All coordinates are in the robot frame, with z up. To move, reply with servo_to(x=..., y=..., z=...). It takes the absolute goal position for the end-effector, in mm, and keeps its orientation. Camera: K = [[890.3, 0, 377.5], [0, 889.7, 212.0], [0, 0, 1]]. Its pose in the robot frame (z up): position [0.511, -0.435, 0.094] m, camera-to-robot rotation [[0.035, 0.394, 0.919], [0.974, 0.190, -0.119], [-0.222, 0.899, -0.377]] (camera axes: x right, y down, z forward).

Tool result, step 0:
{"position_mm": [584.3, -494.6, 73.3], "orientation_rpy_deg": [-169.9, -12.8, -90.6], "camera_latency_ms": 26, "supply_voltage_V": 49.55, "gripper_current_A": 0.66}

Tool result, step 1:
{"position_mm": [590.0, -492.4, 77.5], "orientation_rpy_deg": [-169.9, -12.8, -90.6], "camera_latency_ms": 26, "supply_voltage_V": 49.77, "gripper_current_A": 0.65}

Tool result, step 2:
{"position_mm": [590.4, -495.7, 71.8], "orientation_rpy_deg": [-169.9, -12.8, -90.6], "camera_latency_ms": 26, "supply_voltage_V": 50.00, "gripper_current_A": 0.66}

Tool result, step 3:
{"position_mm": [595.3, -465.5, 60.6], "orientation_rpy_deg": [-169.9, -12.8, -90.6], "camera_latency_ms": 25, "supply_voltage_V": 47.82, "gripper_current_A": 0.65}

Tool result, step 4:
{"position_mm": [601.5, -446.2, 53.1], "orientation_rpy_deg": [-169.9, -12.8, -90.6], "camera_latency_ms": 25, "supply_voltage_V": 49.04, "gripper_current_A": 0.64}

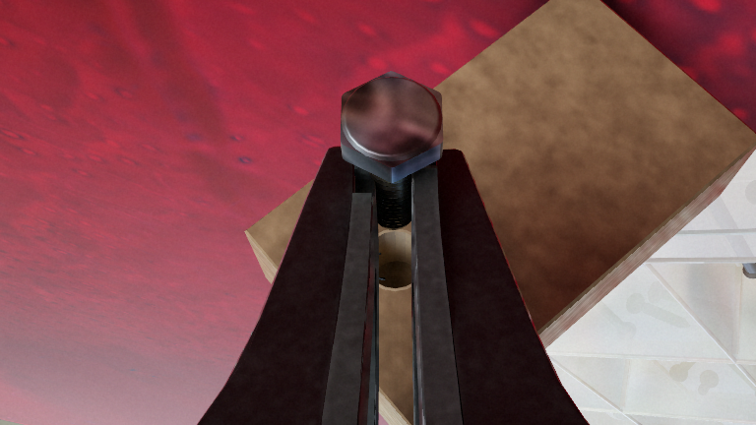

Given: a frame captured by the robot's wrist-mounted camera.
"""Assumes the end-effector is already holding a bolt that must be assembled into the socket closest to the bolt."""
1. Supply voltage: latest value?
49.04 V
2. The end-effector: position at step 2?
[590.4, -495.7, 71.8]
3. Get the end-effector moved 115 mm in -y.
servo_to(x=601.5, y=-561.2, z=53.1)
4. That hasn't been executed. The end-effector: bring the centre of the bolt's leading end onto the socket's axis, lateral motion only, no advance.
servo_to(x=601.5, y=-446.9, z=50.7)
